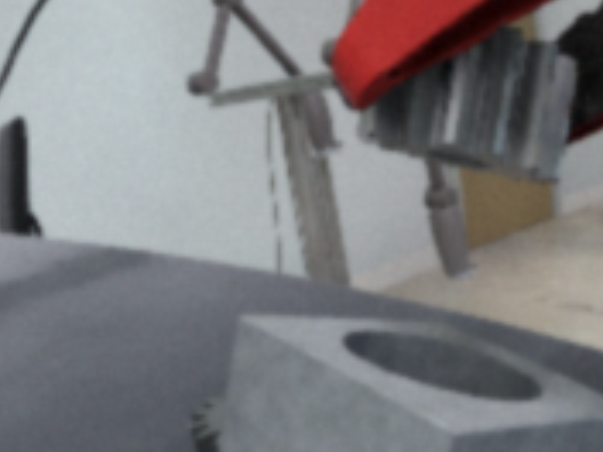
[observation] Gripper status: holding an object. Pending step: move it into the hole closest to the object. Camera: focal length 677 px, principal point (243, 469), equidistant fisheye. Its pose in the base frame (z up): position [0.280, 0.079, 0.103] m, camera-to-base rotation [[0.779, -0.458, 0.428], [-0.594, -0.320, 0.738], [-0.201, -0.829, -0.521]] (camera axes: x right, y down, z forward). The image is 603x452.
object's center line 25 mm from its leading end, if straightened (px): (478, 46)
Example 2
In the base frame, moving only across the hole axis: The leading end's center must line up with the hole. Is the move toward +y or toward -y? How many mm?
-y, 8.1 mm
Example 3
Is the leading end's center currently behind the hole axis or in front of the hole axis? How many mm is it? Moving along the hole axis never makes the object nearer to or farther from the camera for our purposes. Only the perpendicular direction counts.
Can't tell exactly from this view: probably between 5.0 mm in front and 9.0 mm behind. A closer look or another angle would help.
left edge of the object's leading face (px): (356, 139)
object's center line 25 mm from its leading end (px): (476, 46)
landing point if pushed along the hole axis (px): (416, 349)
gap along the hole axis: 41.7 mm
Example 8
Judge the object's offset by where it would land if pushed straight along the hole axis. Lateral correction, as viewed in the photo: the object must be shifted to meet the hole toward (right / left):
Right
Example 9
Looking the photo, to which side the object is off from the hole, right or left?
Left
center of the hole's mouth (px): (443, 362)
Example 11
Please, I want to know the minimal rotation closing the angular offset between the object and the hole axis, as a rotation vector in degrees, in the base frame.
[1, -1, -1]
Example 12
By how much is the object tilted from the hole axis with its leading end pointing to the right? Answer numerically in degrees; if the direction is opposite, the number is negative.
0.7
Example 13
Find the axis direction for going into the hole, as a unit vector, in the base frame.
[-0.35, 0.12, -0.93]
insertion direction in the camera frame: [-0.15, 0.89, 0.43]
